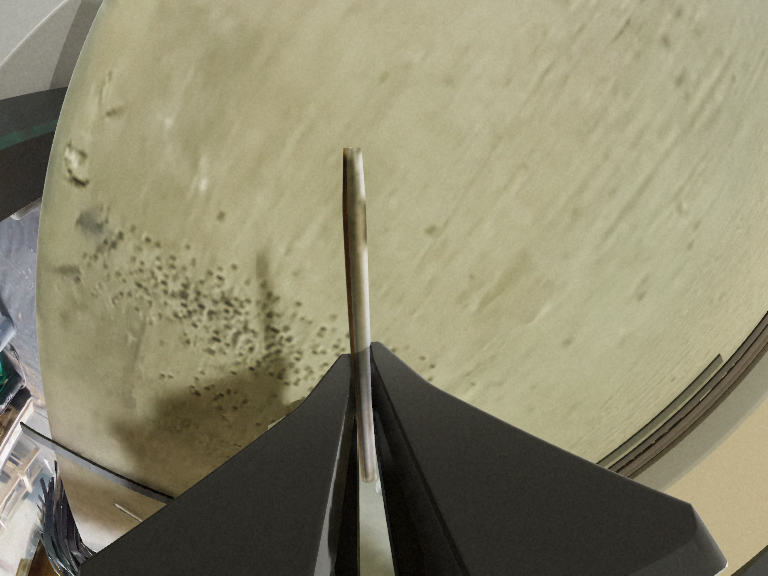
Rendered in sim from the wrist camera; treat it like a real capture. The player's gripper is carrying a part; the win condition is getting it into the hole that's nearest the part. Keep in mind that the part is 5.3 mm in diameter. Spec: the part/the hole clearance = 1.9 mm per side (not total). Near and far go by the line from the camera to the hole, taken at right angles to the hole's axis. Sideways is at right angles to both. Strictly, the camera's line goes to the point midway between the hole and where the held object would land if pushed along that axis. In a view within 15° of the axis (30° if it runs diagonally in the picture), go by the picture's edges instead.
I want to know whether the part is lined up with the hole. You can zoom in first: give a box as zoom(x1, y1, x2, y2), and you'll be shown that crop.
zoom(290, 400, 440, 550)
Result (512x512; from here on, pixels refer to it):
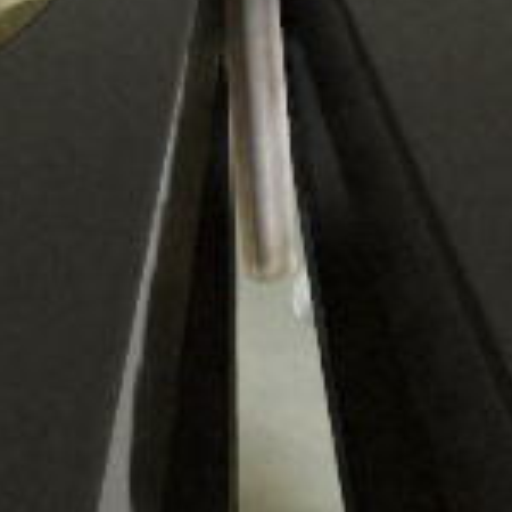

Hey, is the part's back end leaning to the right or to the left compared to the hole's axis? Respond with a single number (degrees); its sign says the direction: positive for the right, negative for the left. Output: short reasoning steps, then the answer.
Leading end at (268, 267)
30 mm back along its center line: (253, 44)
If it were straight, that would be at (166, 91)
The difference has a component of 99.6 px to the right
At about 12.98 px/mm, that's 99.6 / 12.98 = 7.7 mm
Its back end leans asin(7.7 / 30) = 15° that way, so its leading end points to the left
Answer: 15

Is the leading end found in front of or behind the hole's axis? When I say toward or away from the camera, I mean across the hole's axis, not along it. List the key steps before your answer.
Leading end at (268, 267), hole at (335, 293)
Gap along the axis ≈ 13.8 mm
Pushed straight in, it lands at (304, 325)
Its miss has a component of 14.1 px toward the viewer
Scale that way ≈ 8.34 px/mm
Offset = 14.1 / 8.34 = 1.7 mm
Answer: in front

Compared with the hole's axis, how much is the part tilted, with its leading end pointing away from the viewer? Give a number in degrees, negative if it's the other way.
-2

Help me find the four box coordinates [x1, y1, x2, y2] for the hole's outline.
[292, 255, 379, 331]

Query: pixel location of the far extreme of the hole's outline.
(316, 261)

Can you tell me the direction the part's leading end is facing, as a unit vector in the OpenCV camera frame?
[0.01, 0.91, 0.41]

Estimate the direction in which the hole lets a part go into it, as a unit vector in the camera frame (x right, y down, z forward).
[0.23, 0.82, 0.53]

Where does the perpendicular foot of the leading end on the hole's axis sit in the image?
(303, 232)
